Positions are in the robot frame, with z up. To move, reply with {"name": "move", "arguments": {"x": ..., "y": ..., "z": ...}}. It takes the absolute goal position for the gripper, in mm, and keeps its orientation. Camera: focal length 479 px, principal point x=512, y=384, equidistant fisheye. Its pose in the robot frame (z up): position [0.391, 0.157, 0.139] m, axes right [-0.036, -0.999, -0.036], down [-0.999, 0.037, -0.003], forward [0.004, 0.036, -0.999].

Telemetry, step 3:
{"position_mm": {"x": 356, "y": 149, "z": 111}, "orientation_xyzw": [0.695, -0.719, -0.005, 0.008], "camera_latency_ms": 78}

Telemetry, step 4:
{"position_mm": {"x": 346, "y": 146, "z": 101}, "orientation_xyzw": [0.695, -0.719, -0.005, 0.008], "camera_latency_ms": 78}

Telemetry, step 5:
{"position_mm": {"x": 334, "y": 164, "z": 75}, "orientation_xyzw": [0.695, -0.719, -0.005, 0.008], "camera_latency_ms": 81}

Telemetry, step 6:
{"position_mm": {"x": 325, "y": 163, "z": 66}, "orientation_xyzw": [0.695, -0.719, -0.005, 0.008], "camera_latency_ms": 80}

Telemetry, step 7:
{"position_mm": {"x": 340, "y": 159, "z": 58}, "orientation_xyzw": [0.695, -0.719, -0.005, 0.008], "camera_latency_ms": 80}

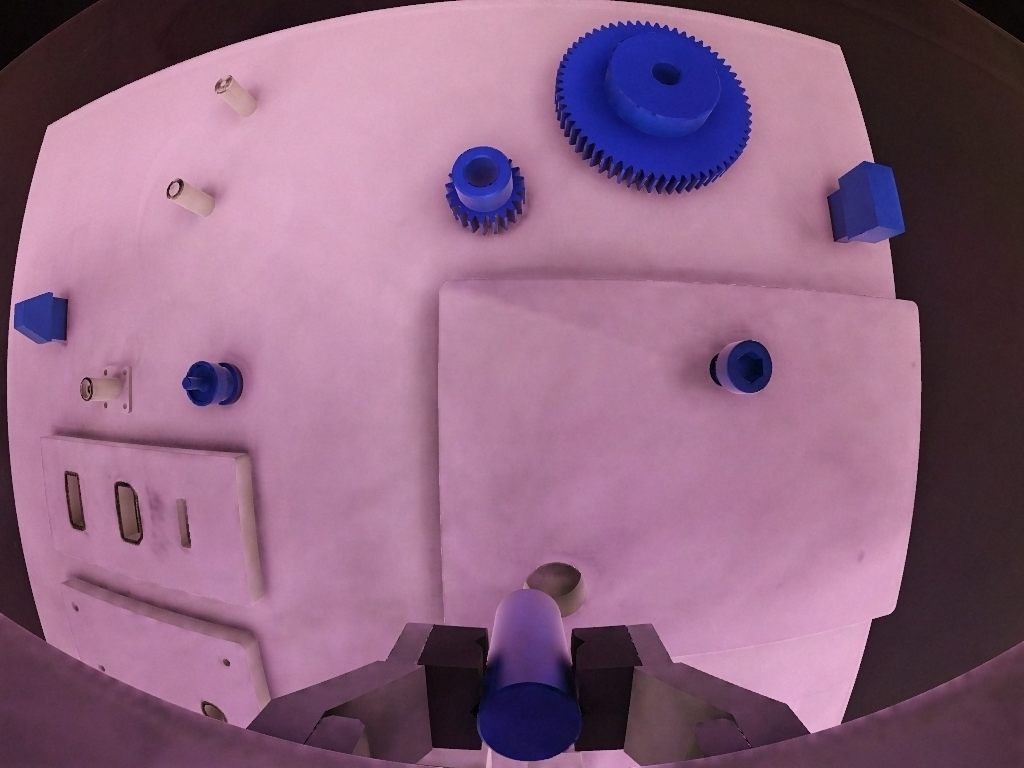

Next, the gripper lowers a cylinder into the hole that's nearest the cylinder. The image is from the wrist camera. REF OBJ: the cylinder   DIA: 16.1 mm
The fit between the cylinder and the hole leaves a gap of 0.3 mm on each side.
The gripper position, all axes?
{"x": 340, "y": 159, "z": 58}
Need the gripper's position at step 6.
{"x": 325, "y": 163, "z": 66}
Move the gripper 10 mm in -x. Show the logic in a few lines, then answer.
Now at {"x": 340, "y": 159, "z": 58}
Move by {"x": -10, "y": 0, "z": 0}
x: 340 - 10 = 330
y: 159 + 0 = 159
z: 58 + 0 = 58
So: {"name": "move", "arguments": {"x": 330, "y": 159, "z": 58}}
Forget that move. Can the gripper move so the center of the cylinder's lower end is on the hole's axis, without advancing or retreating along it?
{"name": "move", "arguments": {"x": 342, "y": 152, "z": 58}}
